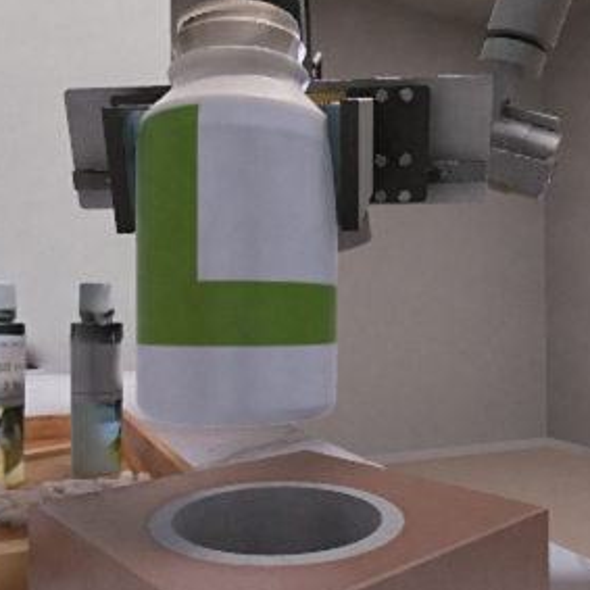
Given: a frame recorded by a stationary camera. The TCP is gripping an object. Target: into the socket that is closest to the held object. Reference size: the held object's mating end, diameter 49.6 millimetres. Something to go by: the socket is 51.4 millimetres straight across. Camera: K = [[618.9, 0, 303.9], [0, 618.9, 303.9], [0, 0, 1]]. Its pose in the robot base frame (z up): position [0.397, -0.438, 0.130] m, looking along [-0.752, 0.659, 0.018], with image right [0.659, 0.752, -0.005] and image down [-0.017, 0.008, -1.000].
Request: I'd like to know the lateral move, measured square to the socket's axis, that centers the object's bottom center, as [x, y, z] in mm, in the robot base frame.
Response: [7.2, 6.8, 0.0]
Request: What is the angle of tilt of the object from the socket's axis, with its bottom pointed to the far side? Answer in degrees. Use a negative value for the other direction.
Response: -0.4
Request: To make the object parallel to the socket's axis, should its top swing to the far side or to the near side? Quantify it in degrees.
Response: near side, 0.4°
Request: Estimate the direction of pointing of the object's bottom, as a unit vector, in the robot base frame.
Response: [0.00, -0.01, -1.00]
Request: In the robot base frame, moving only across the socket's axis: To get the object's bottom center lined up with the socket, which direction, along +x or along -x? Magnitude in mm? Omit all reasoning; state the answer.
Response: +x, 7.2 mm
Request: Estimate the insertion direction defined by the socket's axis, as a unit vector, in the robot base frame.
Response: [0.00, 0.00, -1.00]
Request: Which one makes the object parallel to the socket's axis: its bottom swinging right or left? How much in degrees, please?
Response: right, 0.4°
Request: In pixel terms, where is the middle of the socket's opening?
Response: (277, 515)
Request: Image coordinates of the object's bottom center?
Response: (237, 411)
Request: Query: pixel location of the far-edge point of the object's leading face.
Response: (240, 399)
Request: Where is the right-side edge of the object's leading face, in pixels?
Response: (332, 410)
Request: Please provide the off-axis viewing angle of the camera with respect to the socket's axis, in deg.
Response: 72.2°
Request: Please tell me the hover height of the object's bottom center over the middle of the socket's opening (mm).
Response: 25.5 mm
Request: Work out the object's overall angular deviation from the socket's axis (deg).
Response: 0.6°
